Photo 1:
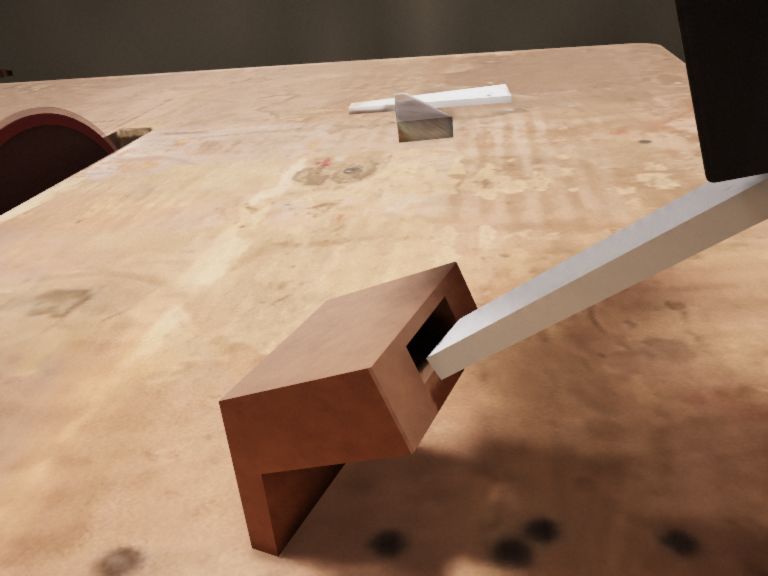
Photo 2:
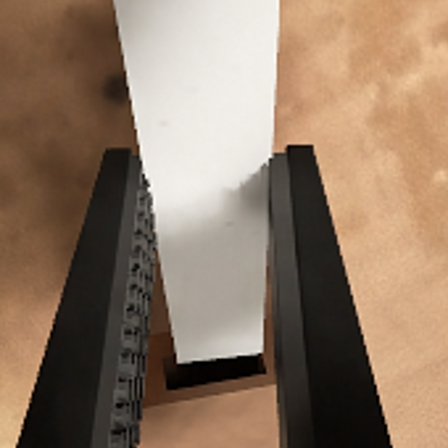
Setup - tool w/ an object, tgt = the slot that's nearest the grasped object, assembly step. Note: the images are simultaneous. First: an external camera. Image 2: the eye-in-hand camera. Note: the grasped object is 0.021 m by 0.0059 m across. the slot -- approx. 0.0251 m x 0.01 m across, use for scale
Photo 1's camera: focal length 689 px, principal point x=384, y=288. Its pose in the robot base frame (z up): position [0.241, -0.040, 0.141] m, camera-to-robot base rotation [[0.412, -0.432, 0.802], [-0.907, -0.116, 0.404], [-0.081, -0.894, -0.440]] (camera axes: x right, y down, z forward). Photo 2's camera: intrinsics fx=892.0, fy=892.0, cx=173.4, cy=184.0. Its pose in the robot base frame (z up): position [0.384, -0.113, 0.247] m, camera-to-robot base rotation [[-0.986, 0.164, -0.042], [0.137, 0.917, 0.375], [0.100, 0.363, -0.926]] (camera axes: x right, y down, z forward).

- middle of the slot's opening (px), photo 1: x=435, y=337
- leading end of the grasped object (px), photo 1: x=450, y=347
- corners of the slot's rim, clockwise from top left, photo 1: x=444, y=296, x=460, y=330, x=424, y=384, x=406, y=346
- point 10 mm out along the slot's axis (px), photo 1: x=472, y=329
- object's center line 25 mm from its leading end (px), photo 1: x=539, y=301
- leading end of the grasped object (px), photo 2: x=218, y=347
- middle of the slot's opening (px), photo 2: x=213, y=365
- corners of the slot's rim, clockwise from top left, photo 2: x=161, y=357, x=258, y=340, x=267, y=373, x=166, y=391
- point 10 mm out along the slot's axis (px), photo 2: x=211, y=342
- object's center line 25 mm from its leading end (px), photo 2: x=215, y=306
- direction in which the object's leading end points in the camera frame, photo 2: [0.07, 0.52, 0.85]
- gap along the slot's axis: 3.9 mm
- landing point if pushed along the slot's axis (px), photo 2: x=219, y=355
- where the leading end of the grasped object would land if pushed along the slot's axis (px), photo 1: x=436, y=351
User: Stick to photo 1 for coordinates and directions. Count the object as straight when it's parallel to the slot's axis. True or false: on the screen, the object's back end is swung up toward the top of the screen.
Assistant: True
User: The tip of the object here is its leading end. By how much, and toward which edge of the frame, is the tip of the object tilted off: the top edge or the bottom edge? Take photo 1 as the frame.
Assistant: 12.7° toward the bottom edge
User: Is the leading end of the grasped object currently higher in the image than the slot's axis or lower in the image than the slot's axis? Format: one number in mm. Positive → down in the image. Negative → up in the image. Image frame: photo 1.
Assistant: 3.1
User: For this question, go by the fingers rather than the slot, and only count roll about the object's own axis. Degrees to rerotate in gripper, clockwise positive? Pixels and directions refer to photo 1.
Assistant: +6.8°
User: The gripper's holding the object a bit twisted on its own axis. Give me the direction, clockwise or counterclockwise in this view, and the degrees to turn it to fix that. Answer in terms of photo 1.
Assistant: Clockwise, 6.8°
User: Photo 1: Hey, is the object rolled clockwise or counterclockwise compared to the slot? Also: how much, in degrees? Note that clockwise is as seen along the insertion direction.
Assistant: 3.6 degrees clockwise
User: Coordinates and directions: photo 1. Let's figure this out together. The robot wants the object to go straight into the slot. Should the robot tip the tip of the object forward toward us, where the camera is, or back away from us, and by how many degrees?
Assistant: Forward toward us, 4.7 degrees.
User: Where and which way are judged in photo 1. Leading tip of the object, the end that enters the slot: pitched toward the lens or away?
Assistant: Away
